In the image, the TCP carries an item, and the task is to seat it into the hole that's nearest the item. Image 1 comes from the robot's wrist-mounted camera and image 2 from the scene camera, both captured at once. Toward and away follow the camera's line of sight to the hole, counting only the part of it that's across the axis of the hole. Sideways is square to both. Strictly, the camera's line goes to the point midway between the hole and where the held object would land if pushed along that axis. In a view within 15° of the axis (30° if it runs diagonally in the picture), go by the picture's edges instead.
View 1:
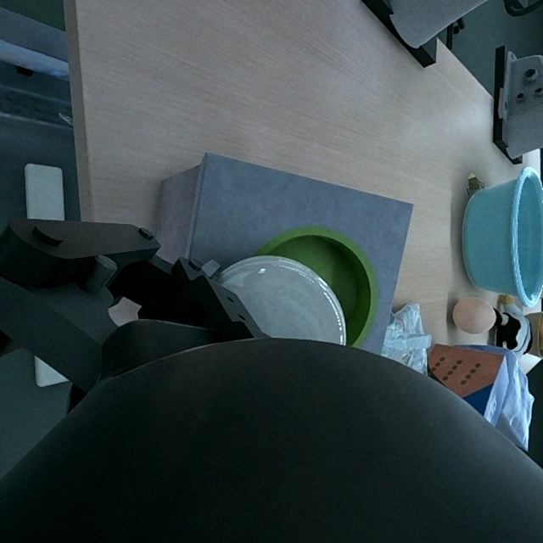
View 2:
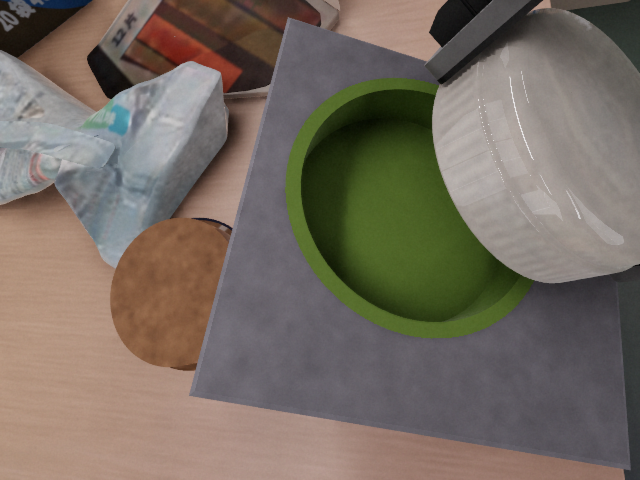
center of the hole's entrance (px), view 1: (310, 303)
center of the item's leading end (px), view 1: (268, 326)
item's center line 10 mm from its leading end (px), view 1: (268, 332)
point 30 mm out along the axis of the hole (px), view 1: (335, 318)
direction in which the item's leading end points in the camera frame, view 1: [-0.02, -0.13, 0.99]
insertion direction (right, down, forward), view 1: [-0.27, -0.13, 0.95]
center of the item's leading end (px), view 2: (523, 164)
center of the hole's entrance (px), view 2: (423, 195)
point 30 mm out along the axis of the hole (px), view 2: (482, 145)
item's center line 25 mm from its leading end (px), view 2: (616, 120)
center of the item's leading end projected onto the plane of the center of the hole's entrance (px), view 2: (499, 181)
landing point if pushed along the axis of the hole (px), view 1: (262, 320)
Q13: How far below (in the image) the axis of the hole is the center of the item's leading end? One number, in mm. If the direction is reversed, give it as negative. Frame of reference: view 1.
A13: 7.1
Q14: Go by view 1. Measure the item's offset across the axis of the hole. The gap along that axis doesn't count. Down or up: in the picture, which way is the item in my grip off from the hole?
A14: down
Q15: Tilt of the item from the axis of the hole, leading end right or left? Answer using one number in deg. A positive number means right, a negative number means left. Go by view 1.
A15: 15
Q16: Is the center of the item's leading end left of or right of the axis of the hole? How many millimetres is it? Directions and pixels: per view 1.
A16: left, 26.9 mm
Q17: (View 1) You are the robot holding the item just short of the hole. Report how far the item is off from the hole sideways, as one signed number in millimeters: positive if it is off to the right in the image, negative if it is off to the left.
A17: -26.9 mm
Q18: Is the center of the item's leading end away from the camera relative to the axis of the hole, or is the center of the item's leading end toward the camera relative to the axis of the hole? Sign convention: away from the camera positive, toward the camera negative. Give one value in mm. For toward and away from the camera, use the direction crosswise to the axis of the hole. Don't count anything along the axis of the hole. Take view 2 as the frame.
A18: 25.8
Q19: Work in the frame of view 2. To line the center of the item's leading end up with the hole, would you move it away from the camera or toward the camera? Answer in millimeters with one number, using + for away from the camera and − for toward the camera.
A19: -25.8
